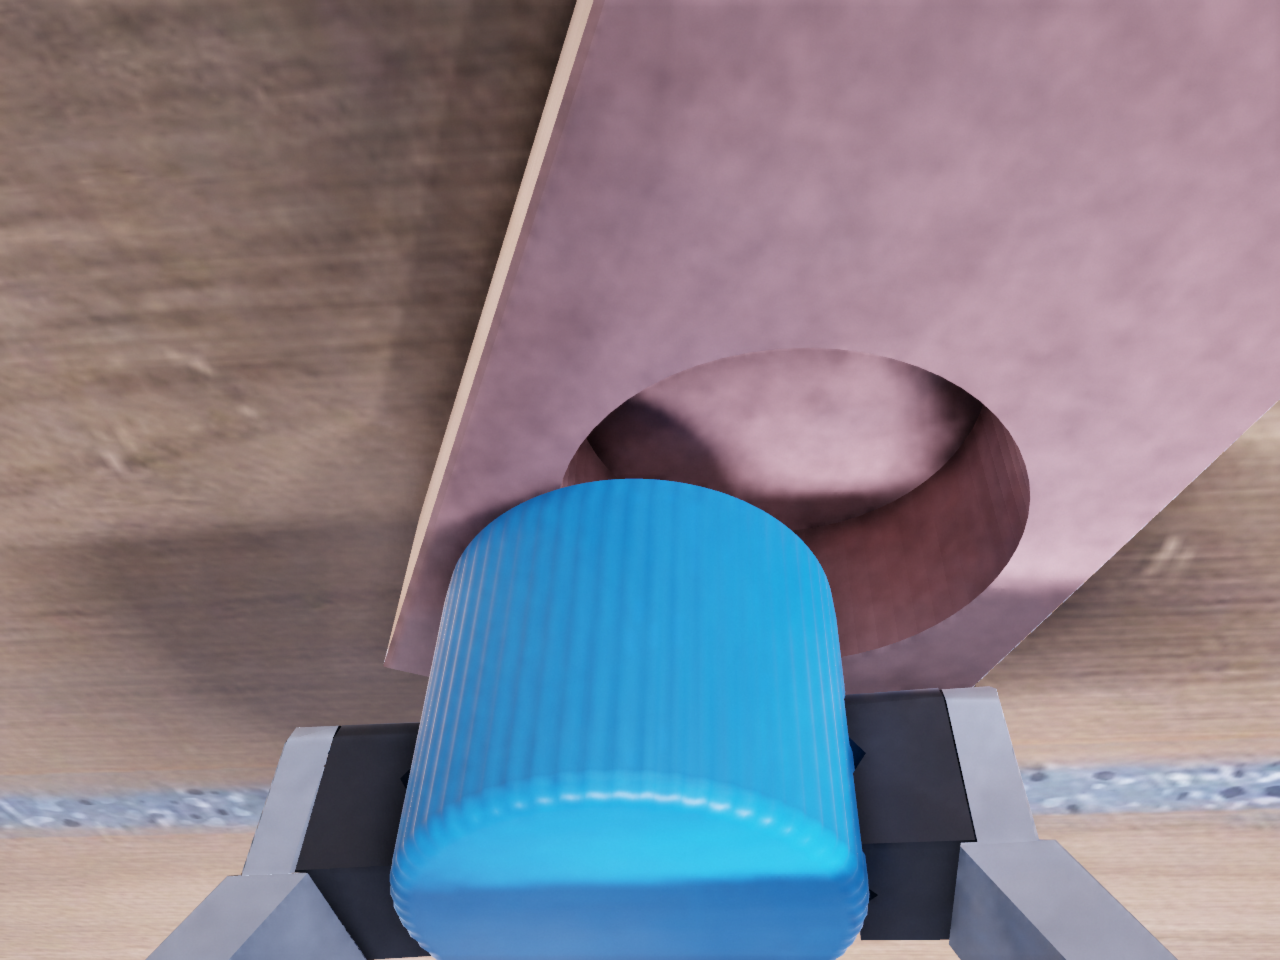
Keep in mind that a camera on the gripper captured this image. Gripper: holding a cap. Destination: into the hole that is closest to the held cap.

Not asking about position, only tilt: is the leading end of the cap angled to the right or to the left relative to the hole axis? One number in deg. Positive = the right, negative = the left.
-1
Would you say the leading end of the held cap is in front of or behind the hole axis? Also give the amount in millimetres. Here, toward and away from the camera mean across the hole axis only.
12.7 mm behind
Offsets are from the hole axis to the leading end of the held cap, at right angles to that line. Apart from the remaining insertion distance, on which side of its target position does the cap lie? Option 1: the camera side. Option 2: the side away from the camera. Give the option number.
2
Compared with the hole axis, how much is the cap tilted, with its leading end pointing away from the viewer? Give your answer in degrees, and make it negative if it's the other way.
4
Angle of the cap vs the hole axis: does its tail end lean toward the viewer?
yes
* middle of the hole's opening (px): (788, 529)
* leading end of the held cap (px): (639, 621)
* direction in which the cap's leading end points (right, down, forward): [0.03, -0.67, 0.74]
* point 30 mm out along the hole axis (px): (810, 809)
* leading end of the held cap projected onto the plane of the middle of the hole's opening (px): (640, 607)
